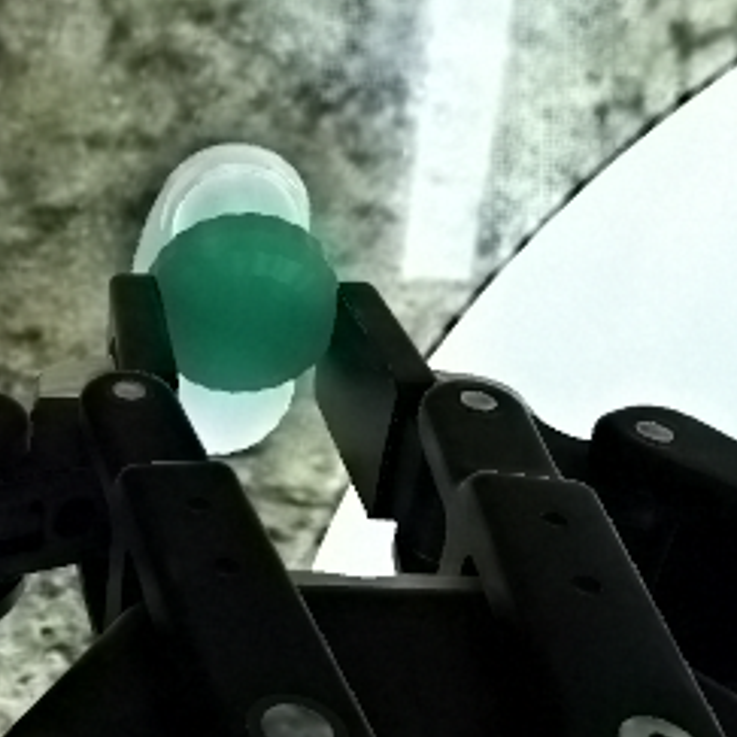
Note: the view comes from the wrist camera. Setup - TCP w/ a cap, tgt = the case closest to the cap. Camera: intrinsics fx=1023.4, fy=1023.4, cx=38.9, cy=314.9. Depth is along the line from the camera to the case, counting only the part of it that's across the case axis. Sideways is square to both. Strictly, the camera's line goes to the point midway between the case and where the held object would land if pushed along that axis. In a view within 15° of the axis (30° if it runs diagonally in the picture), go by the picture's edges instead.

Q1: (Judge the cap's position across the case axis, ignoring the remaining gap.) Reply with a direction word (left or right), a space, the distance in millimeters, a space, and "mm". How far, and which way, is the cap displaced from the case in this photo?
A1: left 2.6 mm

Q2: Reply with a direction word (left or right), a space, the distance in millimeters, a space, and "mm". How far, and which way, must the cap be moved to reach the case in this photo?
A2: right 2.6 mm

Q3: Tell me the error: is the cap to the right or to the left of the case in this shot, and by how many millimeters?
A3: To the left, 2.6 millimeters

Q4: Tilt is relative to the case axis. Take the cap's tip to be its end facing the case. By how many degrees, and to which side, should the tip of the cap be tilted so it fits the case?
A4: 6° to the left

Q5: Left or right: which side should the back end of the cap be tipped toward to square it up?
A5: Right

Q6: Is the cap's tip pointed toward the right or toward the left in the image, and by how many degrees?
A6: Toward the right, 6°

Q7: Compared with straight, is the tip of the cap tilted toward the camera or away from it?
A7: The tip is tilted 12° toward the camera.

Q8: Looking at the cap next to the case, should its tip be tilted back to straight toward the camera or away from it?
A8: Its tip should be tilted back away from the camera.

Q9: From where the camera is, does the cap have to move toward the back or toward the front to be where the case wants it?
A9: front

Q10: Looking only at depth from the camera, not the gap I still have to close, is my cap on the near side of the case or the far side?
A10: It's on the far side.

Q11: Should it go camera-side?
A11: Yes.
